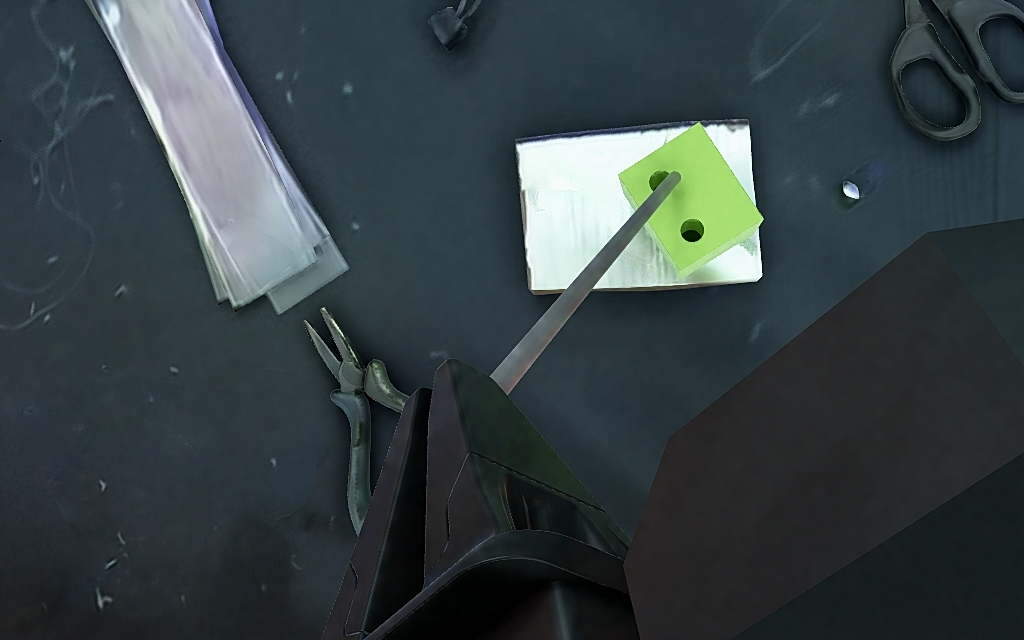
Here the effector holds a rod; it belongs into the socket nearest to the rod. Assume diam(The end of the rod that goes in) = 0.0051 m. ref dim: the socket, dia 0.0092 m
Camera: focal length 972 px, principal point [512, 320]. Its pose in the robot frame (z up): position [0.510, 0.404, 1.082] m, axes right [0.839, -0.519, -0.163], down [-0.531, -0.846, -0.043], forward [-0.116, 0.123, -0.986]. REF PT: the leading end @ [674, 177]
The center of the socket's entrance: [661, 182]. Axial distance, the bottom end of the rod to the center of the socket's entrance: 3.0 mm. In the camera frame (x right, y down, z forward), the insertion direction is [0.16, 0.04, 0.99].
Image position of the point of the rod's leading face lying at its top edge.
[674, 171]

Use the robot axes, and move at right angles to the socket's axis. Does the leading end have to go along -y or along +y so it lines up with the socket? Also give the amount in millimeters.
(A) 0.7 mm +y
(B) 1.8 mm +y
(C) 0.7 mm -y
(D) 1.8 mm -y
B

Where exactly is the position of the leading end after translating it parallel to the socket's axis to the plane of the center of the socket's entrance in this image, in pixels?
[674, 179]

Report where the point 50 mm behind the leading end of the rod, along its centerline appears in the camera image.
[649, 207]

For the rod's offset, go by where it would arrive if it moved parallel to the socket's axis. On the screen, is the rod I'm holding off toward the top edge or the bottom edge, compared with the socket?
top

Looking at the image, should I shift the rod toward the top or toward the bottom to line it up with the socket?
Shift it toward the bottom of the image.

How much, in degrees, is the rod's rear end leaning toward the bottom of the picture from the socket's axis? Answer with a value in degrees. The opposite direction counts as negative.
22

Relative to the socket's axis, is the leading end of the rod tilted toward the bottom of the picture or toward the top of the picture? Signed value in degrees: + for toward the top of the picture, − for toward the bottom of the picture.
22

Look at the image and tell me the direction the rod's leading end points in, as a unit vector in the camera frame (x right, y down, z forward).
[0.32, -0.33, 0.89]

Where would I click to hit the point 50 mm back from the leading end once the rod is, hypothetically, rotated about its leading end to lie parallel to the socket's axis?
[675, 149]

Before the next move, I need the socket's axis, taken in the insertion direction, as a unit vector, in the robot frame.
[0.00, 0.00, -1.00]

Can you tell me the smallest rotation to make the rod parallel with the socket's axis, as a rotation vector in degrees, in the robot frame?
[-13, 20, 0]

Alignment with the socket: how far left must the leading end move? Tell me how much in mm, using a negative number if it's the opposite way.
5.2

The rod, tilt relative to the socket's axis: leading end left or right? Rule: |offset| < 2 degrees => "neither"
right

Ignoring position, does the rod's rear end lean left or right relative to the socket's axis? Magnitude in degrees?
left, 10 degrees
